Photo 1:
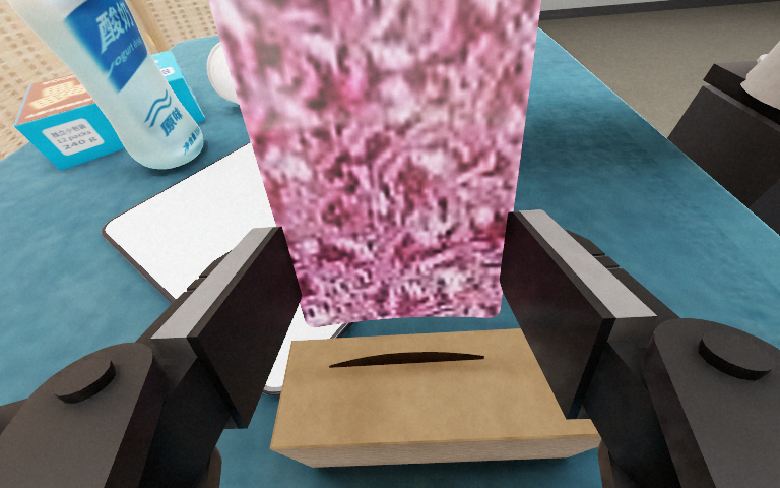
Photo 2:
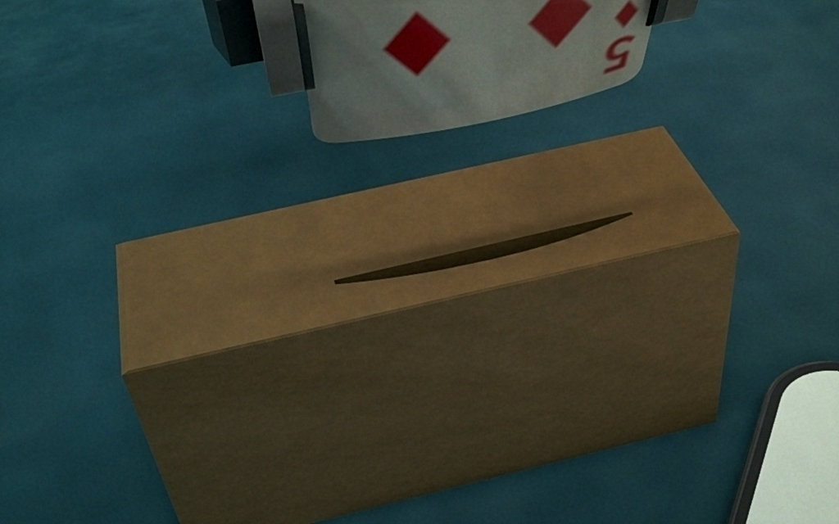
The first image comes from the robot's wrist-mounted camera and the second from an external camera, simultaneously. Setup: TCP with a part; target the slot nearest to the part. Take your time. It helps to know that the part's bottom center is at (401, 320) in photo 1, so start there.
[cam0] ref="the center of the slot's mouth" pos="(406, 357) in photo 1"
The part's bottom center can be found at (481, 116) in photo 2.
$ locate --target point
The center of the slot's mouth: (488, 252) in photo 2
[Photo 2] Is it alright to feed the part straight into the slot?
Not yet. Tilt the part's upper end 5° left and 18° away from the camera, pivoting on its bottom. Then push it straight in.
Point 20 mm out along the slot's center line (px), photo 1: (404, 333)
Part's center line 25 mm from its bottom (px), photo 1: (396, 247)
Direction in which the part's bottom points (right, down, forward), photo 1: [0.08, 0.86, 0.50]
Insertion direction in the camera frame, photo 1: [0.07, 0.66, 0.75]
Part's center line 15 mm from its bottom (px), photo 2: (485, 54)
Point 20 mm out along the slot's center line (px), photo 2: (482, 163)
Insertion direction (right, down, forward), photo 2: [0.09, 0.75, 0.66]
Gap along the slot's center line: 29.5 mm
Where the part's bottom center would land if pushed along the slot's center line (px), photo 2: (490, 251)
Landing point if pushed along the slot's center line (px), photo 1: (404, 358)
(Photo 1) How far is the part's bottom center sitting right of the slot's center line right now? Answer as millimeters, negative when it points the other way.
-0.5
